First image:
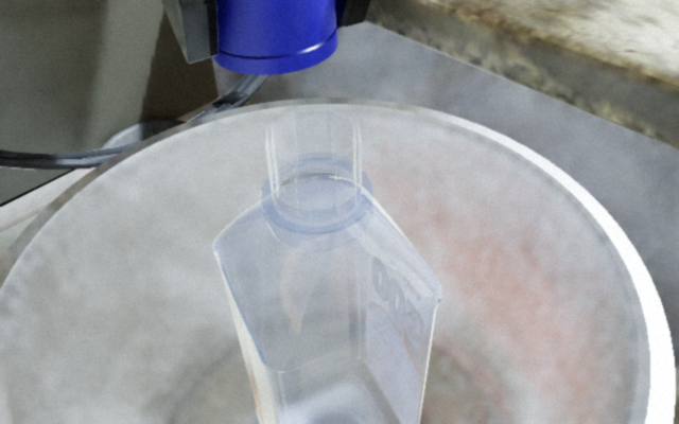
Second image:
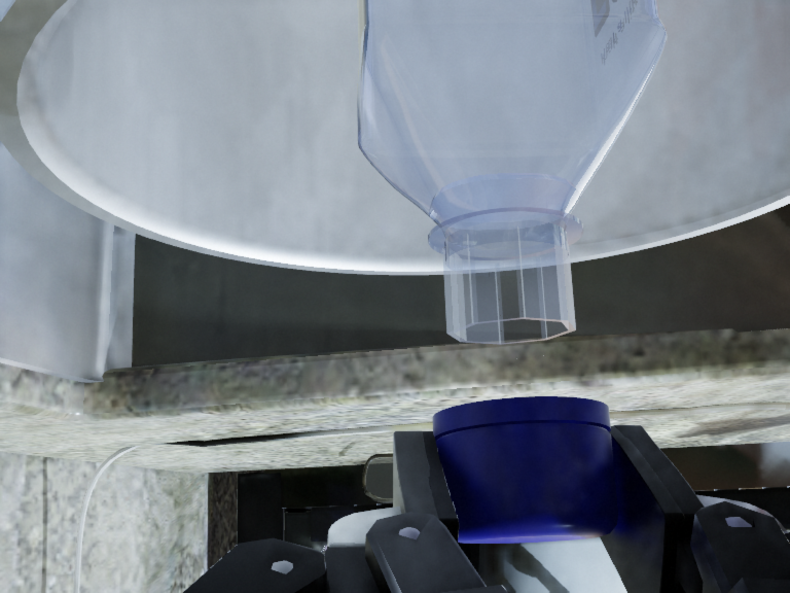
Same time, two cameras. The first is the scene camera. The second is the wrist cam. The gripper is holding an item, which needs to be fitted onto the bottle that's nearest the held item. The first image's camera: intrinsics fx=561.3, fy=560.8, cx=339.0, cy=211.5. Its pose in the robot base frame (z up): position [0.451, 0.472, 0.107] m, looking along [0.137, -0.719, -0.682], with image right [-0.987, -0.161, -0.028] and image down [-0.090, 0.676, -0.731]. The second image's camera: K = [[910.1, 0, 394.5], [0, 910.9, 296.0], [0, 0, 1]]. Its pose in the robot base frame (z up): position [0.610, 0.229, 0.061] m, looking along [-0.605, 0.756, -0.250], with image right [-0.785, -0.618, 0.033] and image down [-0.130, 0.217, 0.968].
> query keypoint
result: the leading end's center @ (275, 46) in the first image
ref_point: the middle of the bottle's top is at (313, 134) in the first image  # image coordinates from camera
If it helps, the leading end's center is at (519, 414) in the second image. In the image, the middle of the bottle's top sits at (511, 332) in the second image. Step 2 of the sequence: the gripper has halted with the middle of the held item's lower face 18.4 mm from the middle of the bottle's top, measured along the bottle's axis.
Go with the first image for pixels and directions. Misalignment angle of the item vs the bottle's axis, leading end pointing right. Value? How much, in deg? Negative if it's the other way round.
1
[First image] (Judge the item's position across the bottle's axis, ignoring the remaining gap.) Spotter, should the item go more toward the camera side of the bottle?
Yes
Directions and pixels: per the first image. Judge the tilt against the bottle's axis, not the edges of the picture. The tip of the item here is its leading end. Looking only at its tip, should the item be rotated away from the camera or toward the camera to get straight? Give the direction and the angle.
Away from the camera, 3°
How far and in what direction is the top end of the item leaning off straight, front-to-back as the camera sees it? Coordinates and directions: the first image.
3° away from the camera
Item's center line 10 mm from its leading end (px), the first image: (270, 7)
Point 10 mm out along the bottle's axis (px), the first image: (310, 100)
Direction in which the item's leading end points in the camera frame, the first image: [0.06, 0.76, 0.64]
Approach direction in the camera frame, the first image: [0.03, 0.73, 0.68]
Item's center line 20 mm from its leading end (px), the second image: (528, 528)
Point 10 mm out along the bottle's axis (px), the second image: (515, 381)
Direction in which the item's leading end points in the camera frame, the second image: [-0.03, -0.95, 0.31]
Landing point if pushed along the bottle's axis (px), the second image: (512, 315)
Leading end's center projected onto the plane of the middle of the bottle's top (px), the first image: (282, 108)
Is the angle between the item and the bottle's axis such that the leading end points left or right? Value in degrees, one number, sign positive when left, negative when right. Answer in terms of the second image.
0
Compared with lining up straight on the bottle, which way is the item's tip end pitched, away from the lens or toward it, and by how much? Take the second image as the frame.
Away from the lens, 3°
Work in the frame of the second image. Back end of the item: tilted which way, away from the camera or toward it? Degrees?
Toward the camera, 3°
